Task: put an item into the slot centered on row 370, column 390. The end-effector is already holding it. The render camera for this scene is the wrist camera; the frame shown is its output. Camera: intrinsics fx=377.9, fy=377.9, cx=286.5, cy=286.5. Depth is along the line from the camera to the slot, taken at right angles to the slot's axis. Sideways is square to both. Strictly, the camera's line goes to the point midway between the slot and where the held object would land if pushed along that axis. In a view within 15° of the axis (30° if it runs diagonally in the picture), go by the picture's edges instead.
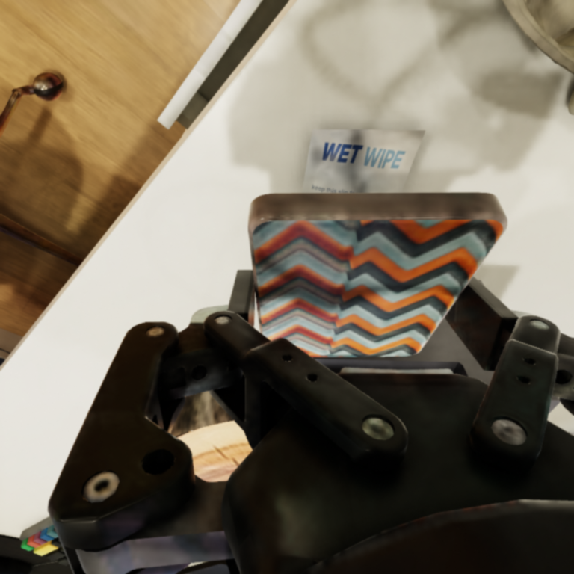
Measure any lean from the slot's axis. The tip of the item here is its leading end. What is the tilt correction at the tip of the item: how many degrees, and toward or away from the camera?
16° toward the camera

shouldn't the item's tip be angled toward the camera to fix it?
yes

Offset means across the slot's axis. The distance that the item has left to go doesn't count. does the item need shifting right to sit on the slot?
yes

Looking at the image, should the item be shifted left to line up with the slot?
No
